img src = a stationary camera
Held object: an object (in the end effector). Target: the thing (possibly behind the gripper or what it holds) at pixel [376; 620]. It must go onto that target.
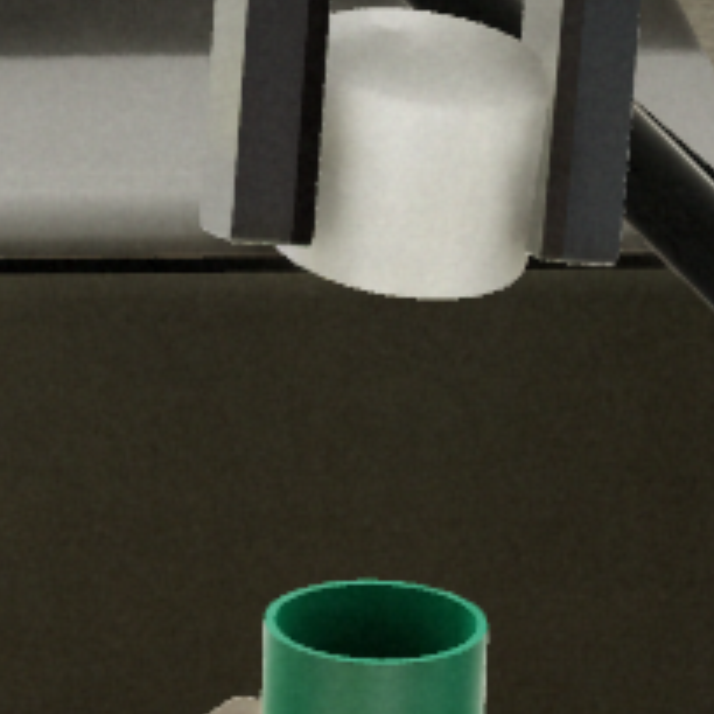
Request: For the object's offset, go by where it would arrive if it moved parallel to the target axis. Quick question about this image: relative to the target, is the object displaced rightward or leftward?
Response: It's displaced rightward.

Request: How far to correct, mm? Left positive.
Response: 1 mm

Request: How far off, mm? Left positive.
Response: -1 mm

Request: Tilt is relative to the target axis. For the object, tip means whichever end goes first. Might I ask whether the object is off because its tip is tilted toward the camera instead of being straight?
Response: No

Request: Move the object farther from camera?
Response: No

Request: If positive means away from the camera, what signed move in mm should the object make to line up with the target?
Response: -3 mm

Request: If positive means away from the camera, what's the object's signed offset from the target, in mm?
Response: +3 mm

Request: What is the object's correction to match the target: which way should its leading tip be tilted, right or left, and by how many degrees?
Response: Right, 7 degrees
